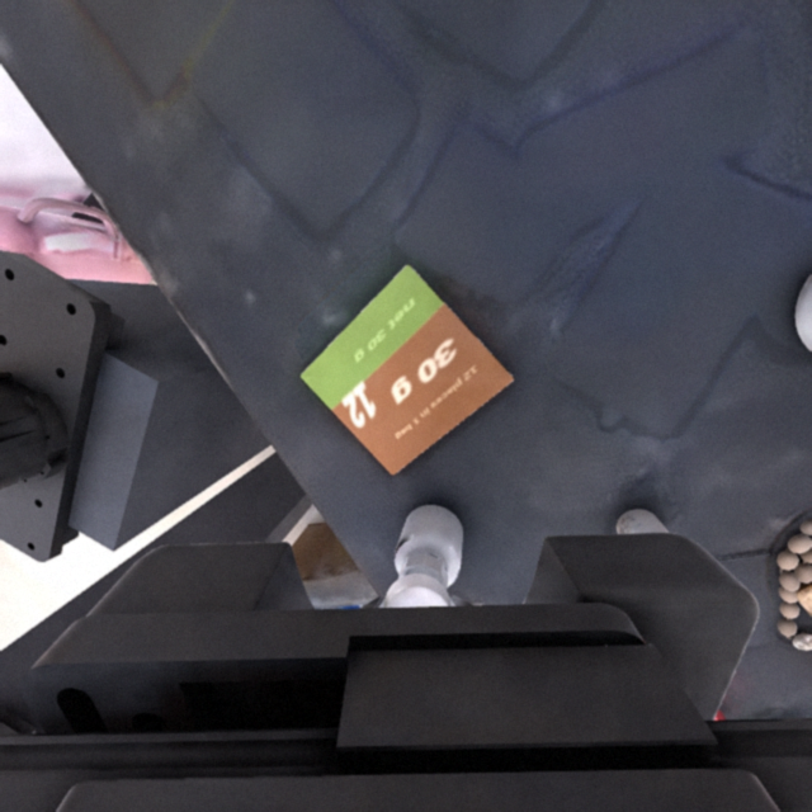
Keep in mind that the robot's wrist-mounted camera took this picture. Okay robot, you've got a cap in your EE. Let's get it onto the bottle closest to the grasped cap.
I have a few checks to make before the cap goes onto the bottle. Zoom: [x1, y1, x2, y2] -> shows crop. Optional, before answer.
[330, 540, 470, 680]
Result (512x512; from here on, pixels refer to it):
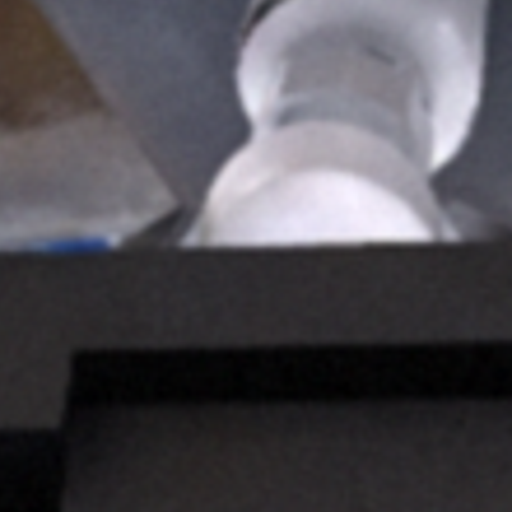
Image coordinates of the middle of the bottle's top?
(338, 162)
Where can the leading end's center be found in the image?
(321, 233)
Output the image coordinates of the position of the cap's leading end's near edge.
(339, 116)
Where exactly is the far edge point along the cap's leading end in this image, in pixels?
(302, 350)
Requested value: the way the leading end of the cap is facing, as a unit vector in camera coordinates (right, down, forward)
[0.02, -0.04, 1.00]
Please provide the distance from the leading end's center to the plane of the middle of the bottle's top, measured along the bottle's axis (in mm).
11.6
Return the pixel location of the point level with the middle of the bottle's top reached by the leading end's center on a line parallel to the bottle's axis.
(335, 158)
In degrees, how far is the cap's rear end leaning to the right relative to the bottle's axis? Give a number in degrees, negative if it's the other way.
7
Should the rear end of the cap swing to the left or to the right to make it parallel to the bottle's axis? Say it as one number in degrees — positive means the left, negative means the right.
7
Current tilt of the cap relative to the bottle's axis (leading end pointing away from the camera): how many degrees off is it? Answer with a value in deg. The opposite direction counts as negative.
14
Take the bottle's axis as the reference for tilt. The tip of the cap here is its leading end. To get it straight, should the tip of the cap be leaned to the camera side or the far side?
Lean it 14° to the camera side.
